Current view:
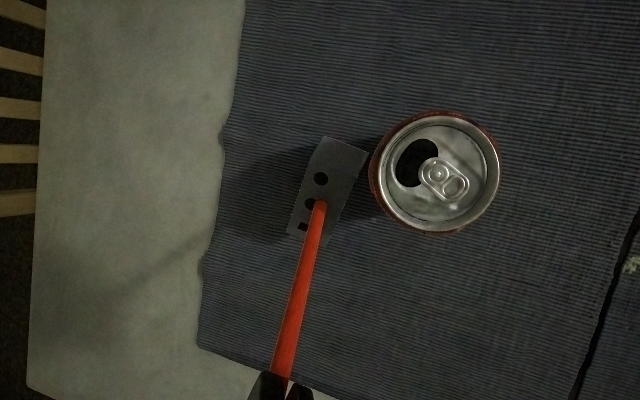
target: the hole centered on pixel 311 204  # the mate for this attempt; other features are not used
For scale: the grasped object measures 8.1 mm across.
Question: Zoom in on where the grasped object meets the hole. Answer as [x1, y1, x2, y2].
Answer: [280, 160, 380, 260]
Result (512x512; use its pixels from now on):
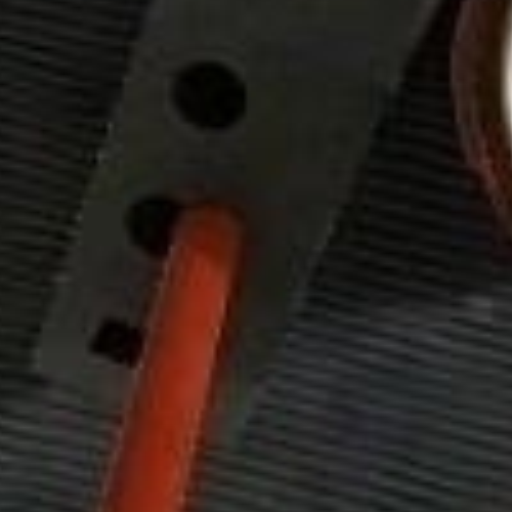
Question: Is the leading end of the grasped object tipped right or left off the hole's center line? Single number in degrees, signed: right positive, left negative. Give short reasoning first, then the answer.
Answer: Leading end at (210, 224)
30 mm back along its center line: (172, 379)
If it were straight, that would be at (150, 367)
The difference has a component of 24.4 px right
At about 8.91 px/mm, that's 24.4 / 8.91 = 2.7 mm
Its rear end leans asin(2.7 / 30) = 5° that way, so its leading end points left
So: -5
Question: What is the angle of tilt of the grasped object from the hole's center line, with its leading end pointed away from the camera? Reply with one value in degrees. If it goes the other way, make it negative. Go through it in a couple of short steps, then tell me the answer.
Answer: If it were straight, the grasped object would be seen about 35° from end-on
It's seen about 37° from end-on
Its rear end leans 37 - 35 = 2° away from the camera, so its leading end points toward the camera
So: -2
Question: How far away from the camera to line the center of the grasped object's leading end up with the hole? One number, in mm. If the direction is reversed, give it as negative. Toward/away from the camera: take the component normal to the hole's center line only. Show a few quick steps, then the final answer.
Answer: Leading end at (210, 224), hole at (160, 226)
Gap along the axis ≈ 7.9 mm
Pushed straight in, it lands at (223, 191)
Its miss has a component of 56.4 px toward the camera
Scale that way ≈ 6.19 px/mm
Offset = 56.4 / 6.19 = 9.1 mm
So: 9.1
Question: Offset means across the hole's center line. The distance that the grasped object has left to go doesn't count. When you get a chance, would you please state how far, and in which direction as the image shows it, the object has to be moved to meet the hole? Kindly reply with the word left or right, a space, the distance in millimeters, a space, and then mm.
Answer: left 5.8 mm
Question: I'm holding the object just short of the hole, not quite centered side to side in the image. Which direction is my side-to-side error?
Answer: Rightward.
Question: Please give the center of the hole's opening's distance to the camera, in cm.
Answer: 22.6 cm
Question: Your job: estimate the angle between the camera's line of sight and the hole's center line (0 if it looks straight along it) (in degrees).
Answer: 36
